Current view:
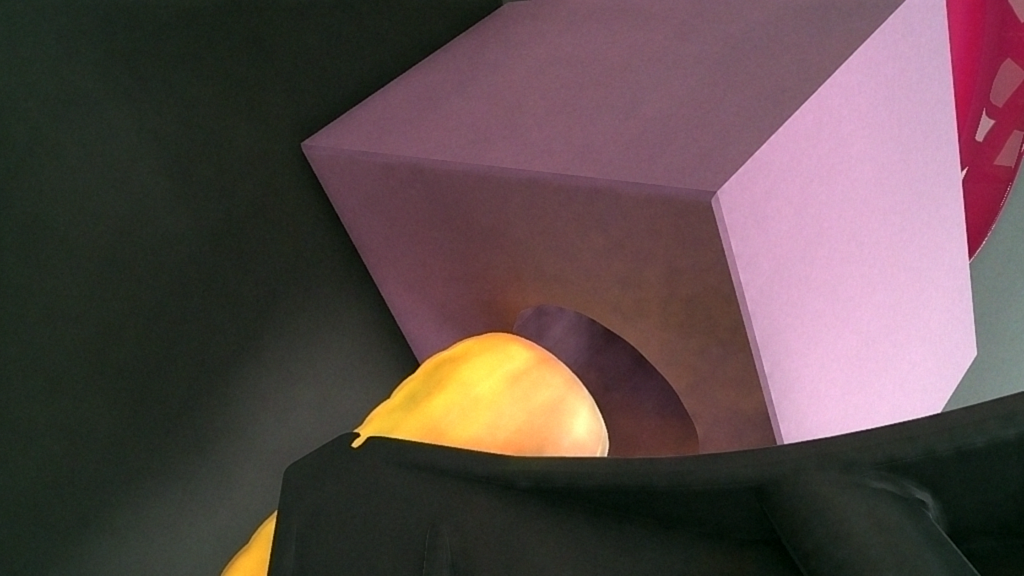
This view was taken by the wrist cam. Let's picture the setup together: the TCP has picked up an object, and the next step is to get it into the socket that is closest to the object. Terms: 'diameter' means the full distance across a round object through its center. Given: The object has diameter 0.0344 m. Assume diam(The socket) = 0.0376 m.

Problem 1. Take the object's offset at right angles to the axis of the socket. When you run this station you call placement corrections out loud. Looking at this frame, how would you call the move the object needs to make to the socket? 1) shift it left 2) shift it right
2

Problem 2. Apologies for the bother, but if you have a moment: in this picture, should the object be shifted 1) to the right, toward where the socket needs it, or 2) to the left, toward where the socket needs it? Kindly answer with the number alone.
1

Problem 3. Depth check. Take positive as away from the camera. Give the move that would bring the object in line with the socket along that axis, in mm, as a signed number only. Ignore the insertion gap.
+1.8

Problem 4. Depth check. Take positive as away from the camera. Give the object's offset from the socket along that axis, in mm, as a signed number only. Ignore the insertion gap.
-1.8

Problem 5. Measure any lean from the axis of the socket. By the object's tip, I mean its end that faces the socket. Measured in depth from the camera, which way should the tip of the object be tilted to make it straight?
Away from the camera

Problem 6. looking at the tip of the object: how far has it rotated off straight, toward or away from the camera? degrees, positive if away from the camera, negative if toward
-13°

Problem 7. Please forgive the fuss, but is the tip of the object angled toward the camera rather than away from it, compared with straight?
Yes
